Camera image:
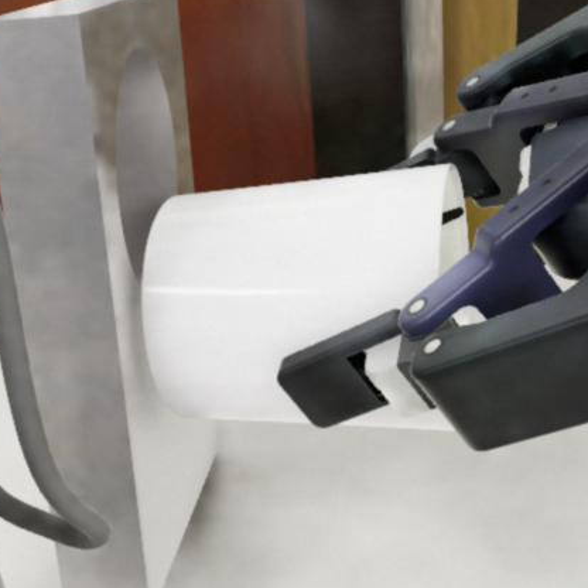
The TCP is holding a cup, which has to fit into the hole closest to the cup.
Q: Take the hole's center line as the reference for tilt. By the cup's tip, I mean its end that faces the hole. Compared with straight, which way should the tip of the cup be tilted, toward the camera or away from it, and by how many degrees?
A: Toward the camera, 7°
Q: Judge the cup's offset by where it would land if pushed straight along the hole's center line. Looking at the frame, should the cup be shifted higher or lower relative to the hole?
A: Higher
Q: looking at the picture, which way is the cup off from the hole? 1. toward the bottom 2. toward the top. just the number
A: 1
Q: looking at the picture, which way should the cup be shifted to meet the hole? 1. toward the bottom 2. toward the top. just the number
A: 2
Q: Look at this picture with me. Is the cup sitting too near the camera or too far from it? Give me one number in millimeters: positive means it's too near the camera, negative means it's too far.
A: -6.9 mm
